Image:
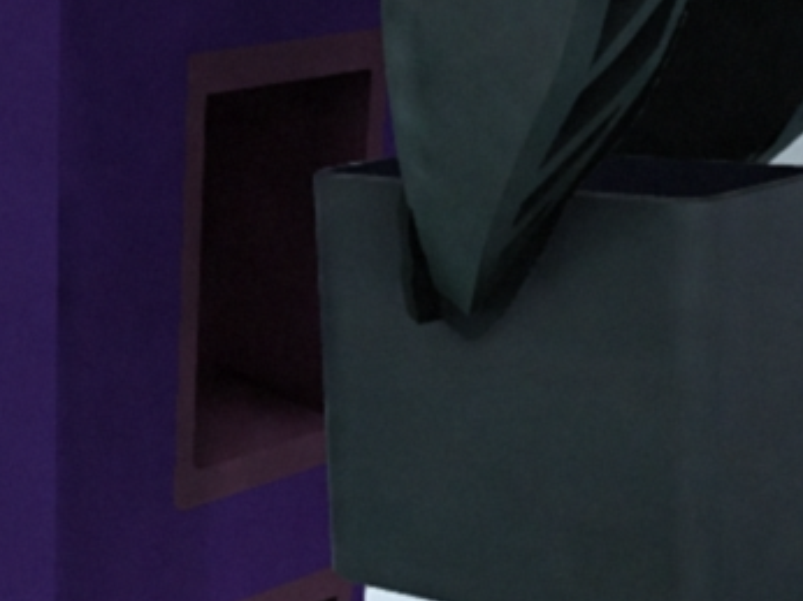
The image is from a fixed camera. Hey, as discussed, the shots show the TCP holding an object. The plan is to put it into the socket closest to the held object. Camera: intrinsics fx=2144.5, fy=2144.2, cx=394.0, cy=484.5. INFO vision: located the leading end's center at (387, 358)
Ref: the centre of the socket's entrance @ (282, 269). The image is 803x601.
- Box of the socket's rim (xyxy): [192, 68, 372, 472]
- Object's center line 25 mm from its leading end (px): (550, 381)
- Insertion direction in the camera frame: [-0.73, -0.31, 0.60]
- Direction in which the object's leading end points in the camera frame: [-0.76, -0.15, 0.63]
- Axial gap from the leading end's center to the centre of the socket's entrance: 29.8 mm
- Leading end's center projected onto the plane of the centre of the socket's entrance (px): (222, 296)
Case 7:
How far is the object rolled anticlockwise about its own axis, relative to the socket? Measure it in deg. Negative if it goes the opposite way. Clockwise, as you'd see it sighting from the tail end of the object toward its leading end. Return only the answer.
-1
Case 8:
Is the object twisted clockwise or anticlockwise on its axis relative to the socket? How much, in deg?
Clockwise, 1°
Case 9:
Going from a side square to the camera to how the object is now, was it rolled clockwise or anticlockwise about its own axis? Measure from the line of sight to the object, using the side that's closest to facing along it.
Anticlockwise
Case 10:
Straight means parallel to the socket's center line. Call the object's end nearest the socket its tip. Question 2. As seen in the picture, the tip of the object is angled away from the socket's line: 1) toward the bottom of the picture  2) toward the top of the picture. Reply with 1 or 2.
1
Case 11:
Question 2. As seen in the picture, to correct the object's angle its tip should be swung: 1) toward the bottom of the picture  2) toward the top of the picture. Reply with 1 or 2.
2
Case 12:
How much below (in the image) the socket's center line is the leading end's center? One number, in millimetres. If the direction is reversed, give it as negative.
6.1
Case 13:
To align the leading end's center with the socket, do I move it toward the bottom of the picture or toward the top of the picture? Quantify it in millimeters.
Up, 6.1 mm
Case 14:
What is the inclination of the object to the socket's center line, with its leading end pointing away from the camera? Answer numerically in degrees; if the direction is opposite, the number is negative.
2
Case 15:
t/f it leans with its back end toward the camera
true
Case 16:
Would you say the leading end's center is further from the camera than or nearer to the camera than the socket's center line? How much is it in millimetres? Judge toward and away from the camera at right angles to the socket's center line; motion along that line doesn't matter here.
Nearer, 9.3 mm
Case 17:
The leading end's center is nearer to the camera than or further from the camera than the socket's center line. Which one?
Nearer
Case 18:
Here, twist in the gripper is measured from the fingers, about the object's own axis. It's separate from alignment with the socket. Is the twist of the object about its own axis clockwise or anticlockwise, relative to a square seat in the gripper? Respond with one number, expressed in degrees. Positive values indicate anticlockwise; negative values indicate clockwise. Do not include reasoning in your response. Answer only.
1
